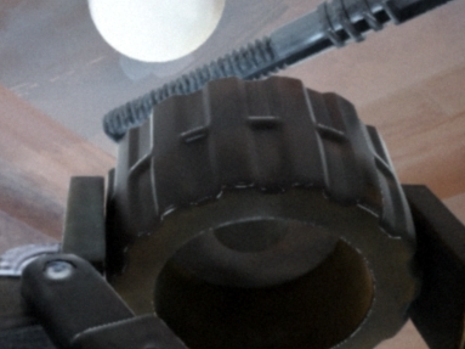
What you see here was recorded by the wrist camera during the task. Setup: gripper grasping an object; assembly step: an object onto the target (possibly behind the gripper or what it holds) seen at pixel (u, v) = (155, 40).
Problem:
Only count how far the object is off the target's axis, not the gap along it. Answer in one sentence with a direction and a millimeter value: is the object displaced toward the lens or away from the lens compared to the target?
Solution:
It is displaced 8.6 mm away from the lens.
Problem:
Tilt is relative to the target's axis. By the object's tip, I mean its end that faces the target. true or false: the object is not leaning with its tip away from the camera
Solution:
false
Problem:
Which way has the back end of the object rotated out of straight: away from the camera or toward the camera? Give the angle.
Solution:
Toward the camera, 14°
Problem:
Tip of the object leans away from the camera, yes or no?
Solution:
Yes
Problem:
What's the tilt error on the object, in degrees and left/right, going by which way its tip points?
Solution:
2° left
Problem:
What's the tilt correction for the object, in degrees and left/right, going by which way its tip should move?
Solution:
2° right
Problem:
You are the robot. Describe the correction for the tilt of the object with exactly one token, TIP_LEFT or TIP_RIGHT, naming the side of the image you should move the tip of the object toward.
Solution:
TIP_RIGHT
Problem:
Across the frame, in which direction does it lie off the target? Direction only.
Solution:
right
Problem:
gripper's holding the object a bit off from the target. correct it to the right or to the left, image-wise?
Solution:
to the left
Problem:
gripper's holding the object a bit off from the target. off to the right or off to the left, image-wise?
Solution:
to the right
